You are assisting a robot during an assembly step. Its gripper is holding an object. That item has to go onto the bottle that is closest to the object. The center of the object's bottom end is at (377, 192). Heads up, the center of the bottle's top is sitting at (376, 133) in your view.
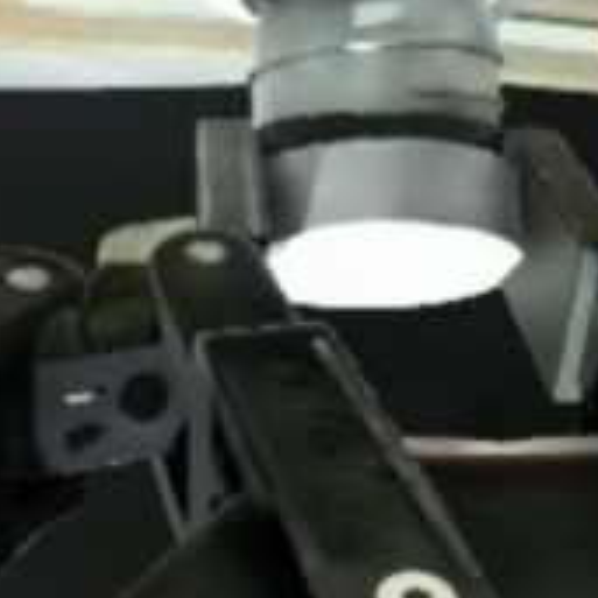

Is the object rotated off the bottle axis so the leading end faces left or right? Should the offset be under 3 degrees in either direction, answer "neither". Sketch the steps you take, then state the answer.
Leading end at (377, 192)
10 mm back along its center line: (380, 261)
If it were straight, that would be at (377, 264)
The difference has a component of 2.7 px right
At about 7.3 px/mm, that's 2.7 / 7.3 = 0.4 mm
Its tail end leans asin(0.4 / 10) = 2° that way, so its leading end points left
Answer: neither
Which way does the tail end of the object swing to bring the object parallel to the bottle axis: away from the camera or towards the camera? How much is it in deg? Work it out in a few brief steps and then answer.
If it were straight, the object would be seen about 83° from end-on
It's seen about 70° from end-on
Its tail end leans 83 - 70 = 13° towards the camera, so its leading end points away from the camera
Answer: away, 13 degrees
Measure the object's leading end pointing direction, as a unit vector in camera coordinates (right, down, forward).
[0.01, -0.95, 0.31]
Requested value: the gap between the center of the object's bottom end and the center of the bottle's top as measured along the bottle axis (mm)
8.5 mm
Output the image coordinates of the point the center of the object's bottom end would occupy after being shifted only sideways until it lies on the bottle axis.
(377, 194)
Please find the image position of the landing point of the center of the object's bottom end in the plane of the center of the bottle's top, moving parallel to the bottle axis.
(377, 131)
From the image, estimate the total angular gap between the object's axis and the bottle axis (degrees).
13 degrees
